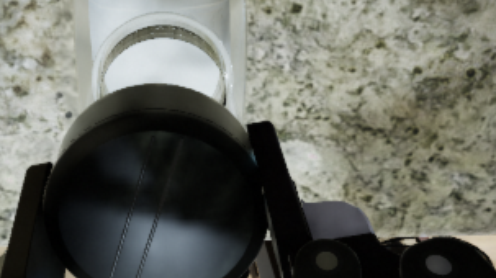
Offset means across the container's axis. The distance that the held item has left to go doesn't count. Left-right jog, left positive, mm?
-3 mm

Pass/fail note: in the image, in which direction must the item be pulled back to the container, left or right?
Right

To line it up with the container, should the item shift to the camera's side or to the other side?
the camera's side
